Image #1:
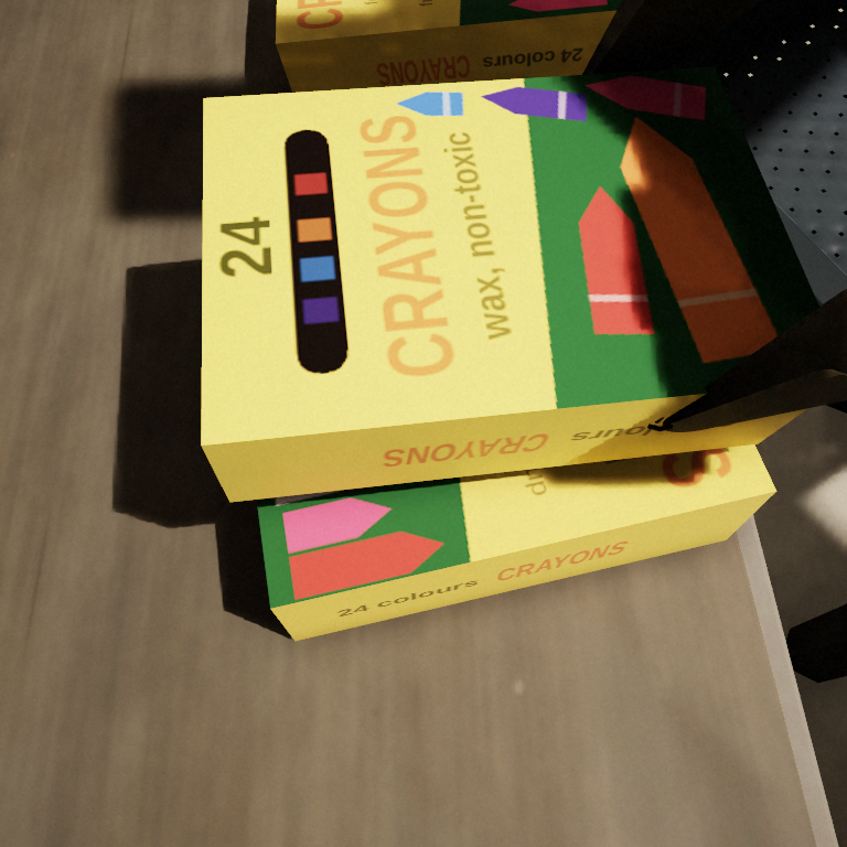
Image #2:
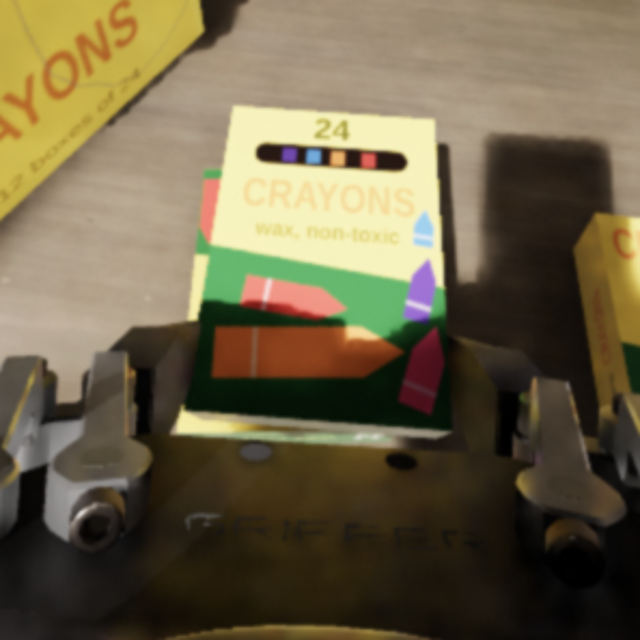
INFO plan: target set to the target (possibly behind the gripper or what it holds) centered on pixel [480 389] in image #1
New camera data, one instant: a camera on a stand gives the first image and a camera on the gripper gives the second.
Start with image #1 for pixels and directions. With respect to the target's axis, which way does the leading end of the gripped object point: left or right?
left

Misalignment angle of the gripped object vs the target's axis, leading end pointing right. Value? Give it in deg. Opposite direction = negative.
-5

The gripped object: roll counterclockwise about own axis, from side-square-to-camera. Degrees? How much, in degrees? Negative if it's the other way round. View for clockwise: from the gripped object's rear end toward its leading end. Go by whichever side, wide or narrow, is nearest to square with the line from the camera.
+17

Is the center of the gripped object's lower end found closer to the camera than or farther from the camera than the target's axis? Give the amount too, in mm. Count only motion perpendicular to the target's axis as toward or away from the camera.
12 mm farther

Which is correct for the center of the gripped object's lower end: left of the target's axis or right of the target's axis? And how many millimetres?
2 mm left

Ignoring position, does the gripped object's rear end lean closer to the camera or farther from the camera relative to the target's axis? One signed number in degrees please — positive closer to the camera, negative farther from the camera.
0

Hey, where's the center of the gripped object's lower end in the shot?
(472, 313)

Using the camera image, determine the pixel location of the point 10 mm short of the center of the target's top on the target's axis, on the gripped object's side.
(480, 364)

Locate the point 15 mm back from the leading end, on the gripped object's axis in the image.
(481, 264)

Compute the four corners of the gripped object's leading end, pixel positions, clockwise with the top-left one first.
(224, 199), (659, 167), (759, 444), (229, 502)

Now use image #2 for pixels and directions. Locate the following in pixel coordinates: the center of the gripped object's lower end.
(327, 271)

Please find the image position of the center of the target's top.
(291, 281)

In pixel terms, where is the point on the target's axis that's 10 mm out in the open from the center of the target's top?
(291, 268)

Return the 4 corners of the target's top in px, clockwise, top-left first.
(203, 167), (377, 168), (406, 430), (174, 433)

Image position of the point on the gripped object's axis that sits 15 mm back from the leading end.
(329, 254)

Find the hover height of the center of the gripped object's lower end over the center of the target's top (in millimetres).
10

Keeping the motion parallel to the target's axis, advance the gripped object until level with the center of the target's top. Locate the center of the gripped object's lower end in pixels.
(325, 284)

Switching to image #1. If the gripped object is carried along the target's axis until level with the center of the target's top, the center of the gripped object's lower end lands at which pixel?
(472, 340)
